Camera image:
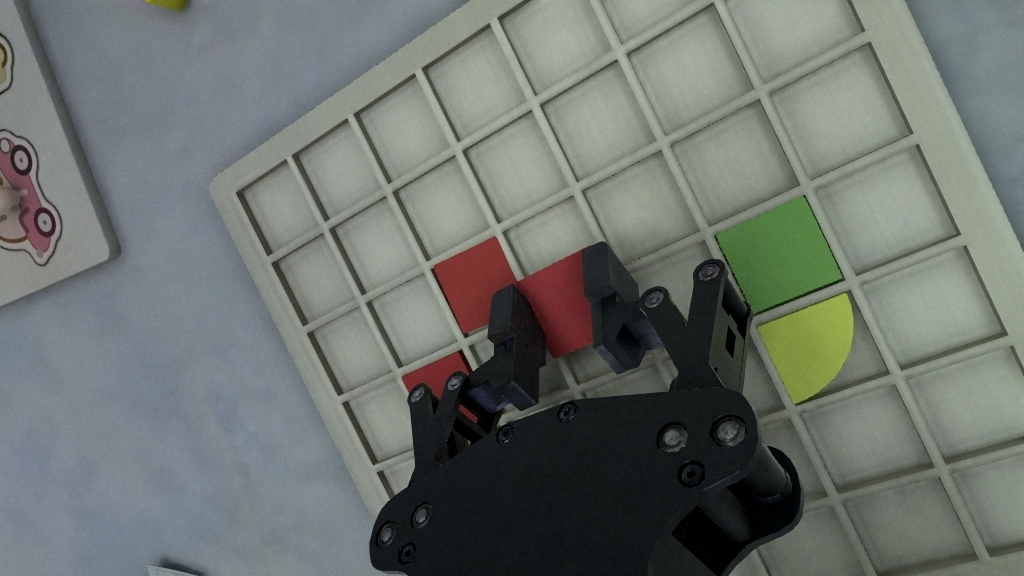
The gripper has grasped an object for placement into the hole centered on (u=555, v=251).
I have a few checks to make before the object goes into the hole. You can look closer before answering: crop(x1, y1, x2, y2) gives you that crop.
crop(480, 130, 770, 420)
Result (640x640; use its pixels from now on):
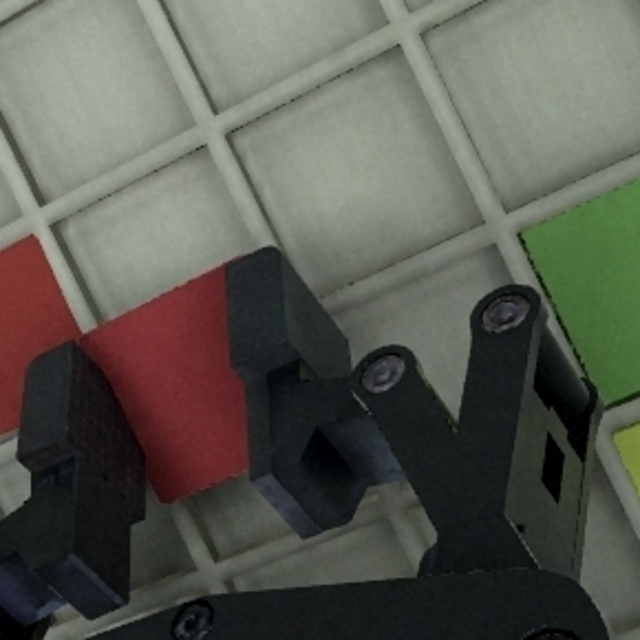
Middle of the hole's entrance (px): [166, 268]
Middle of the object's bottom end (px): [206, 379]
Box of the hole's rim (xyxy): [47, 142, 290, 388]
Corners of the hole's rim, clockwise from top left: [47, 225], [206, 142], [290, 313], [127, 388]
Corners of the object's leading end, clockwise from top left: [84, 332], [246, 251], [336, 427], [169, 498]
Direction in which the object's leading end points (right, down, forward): [0.37, -0.22, 0.91]
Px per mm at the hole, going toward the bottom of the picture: 6.9
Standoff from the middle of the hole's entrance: 15 mm
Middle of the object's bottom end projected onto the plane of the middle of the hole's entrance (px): [228, 358]
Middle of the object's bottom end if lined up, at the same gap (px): [139, 282]

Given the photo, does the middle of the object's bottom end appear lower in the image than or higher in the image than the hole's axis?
Lower

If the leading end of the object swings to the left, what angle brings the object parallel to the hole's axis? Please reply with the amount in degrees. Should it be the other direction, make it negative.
3

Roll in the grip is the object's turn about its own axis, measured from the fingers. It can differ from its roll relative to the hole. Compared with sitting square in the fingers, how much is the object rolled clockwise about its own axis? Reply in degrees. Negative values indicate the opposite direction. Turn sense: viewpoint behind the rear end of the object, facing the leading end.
-1

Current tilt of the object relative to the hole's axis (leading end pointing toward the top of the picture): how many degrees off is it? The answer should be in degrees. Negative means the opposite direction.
2
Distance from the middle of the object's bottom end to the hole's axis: 16 mm
